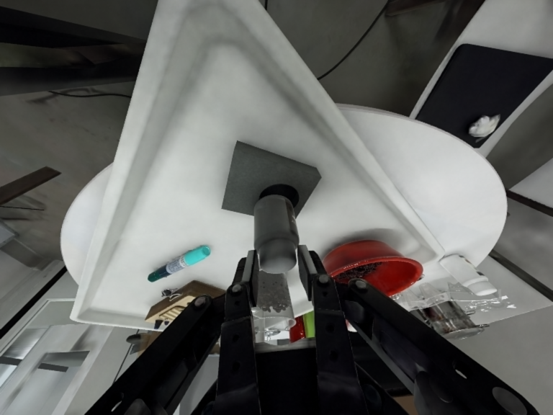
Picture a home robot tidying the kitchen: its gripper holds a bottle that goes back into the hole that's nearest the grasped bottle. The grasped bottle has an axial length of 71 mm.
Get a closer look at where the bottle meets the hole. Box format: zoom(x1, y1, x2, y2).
zoom(180, 150, 320, 290)
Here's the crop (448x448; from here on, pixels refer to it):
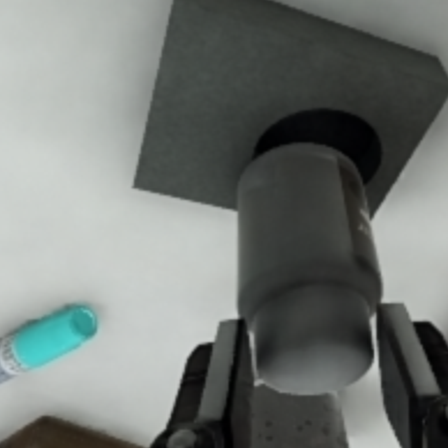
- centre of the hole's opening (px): [317, 160]
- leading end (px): [299, 186]
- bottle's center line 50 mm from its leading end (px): [310, 300]
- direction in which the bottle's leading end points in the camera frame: [-0.08, -0.65, 0.75]
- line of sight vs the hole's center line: 39°
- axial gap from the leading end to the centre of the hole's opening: 0.9 mm
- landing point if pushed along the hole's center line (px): [299, 184]
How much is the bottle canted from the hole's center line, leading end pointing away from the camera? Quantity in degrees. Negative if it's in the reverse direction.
0
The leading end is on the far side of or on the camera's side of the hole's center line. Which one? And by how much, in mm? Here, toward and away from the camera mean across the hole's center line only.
far side, 10.6 mm
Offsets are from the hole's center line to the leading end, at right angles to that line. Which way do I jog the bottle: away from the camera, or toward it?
toward
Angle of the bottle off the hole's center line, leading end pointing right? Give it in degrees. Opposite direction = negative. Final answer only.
-1
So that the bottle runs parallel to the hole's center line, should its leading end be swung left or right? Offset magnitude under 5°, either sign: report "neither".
neither
